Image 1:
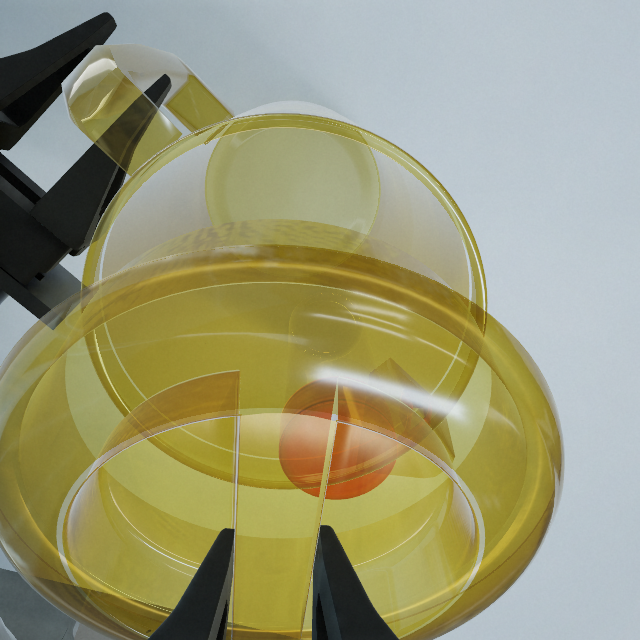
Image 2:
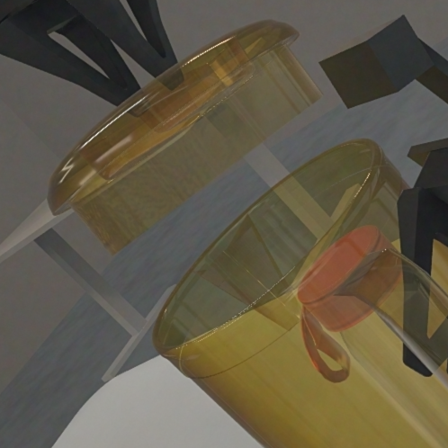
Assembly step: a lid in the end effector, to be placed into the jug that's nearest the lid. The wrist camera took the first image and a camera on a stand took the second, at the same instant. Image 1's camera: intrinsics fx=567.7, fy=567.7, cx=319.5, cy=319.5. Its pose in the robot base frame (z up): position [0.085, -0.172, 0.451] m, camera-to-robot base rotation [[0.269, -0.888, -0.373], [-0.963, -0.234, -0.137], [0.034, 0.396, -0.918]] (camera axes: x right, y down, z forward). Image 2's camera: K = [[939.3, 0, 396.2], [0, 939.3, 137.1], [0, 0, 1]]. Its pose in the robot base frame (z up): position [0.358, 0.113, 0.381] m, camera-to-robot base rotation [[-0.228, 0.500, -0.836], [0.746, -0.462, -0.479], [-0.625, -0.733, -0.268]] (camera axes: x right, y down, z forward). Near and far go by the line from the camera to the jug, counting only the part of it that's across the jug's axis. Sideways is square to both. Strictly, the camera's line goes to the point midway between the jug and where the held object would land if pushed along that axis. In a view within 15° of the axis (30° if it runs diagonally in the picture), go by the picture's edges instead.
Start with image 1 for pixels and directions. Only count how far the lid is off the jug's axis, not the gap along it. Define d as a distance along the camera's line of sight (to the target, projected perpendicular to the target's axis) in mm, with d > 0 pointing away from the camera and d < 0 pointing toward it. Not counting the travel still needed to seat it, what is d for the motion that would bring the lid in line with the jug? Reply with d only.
-12.1
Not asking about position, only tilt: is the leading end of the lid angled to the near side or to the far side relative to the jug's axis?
Near side
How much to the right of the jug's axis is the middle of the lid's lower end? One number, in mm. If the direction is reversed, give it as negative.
-0.4
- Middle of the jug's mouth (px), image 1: (286, 329)
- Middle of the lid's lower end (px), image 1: (281, 411)
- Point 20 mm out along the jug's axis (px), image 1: (285, 353)
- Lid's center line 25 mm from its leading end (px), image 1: (278, 473)
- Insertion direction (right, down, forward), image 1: [-0.03, -0.40, 0.92]
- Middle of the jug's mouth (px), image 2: (263, 237)
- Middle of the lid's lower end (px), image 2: (220, 173)
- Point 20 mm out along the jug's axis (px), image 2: (237, 209)
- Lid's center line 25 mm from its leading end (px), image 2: (190, 134)
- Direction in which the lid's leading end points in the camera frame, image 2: [0.60, 0.79, 0.09]
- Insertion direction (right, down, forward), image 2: [0.63, 0.73, 0.27]
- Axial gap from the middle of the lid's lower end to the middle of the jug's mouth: 37.0 mm
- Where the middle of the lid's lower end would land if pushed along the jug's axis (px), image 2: (268, 225)
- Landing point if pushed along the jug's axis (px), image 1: (284, 358)
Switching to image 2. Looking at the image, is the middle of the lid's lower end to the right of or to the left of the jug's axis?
Right
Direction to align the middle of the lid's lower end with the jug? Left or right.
Left
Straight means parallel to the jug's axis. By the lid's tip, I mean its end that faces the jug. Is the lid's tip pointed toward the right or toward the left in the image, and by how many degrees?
Toward the left, 5°
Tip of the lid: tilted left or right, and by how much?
Left by 5°
